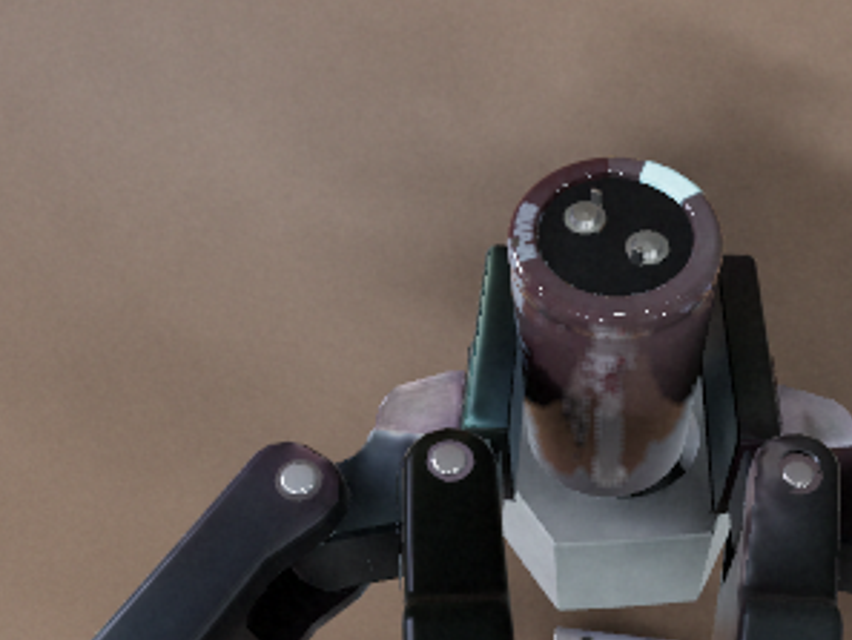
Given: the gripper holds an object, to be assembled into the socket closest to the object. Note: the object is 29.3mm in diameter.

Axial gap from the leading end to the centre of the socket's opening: 10 mm
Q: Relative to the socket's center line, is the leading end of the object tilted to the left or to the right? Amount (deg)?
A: 1° left
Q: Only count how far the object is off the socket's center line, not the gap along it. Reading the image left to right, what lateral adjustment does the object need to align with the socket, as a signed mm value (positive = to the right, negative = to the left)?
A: +3 mm
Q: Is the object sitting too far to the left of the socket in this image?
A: Yes
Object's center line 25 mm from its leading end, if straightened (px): (609, 345)
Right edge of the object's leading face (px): (685, 431)
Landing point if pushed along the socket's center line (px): (606, 456)
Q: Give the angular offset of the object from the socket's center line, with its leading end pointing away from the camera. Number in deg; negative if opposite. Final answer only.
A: 8
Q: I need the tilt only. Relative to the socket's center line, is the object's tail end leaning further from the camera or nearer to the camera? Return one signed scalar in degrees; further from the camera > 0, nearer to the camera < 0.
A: -8
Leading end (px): (607, 429)
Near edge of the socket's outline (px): (619, 498)
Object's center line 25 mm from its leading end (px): (610, 363)
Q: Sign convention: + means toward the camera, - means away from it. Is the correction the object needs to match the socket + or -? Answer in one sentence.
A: The correction is -.
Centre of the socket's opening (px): (622, 433)
